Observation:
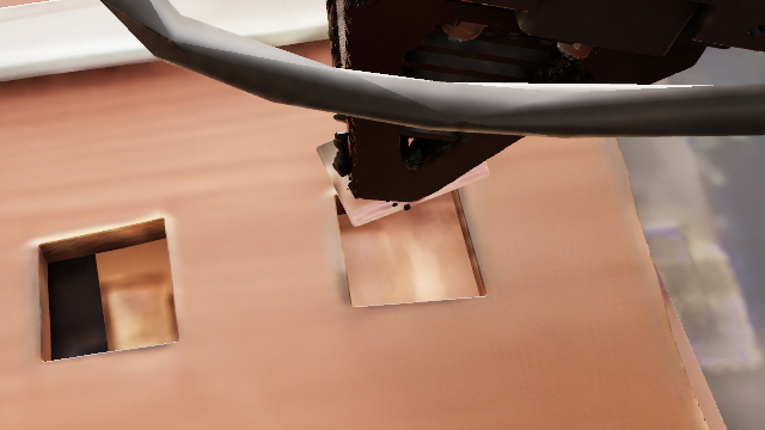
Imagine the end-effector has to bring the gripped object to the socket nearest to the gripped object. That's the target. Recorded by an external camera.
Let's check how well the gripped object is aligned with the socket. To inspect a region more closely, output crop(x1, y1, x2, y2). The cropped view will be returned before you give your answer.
crop(270, 10, 620, 360)
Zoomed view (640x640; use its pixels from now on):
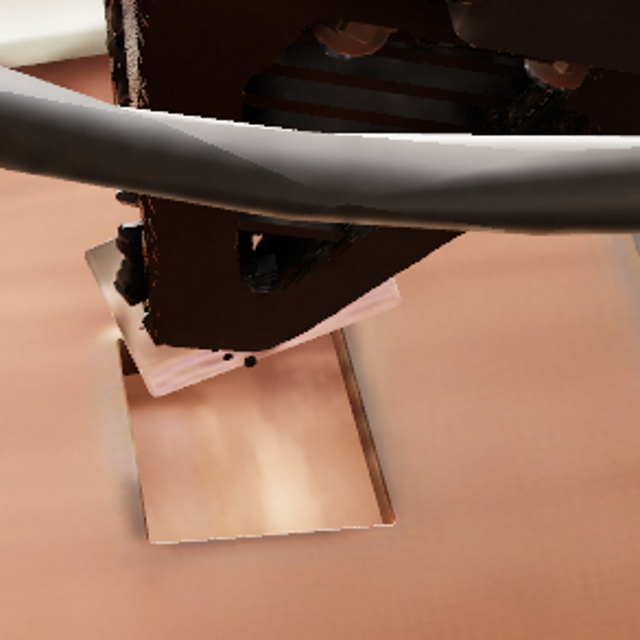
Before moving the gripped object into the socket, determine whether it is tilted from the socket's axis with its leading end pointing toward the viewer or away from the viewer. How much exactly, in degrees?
1.1 degrees toward
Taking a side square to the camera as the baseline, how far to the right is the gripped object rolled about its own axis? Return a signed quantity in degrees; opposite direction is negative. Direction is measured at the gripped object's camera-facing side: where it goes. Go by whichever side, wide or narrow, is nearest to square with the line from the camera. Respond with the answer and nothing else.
1.8
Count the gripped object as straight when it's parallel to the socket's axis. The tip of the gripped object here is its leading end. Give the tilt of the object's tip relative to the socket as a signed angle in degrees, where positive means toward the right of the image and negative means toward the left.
+12.3°
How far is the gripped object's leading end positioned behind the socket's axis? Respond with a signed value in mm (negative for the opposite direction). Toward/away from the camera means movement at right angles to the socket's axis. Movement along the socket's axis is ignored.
-0.1
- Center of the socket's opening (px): (246, 423)
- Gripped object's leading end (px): (248, 292)
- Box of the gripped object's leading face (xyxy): [95, 177, 407, 413]
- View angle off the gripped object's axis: 39.8 degrees
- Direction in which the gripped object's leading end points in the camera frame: [0.24, 0.57, 0.78]
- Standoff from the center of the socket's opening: 28.5 mm
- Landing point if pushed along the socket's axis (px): (251, 424)
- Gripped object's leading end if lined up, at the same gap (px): (242, 292)
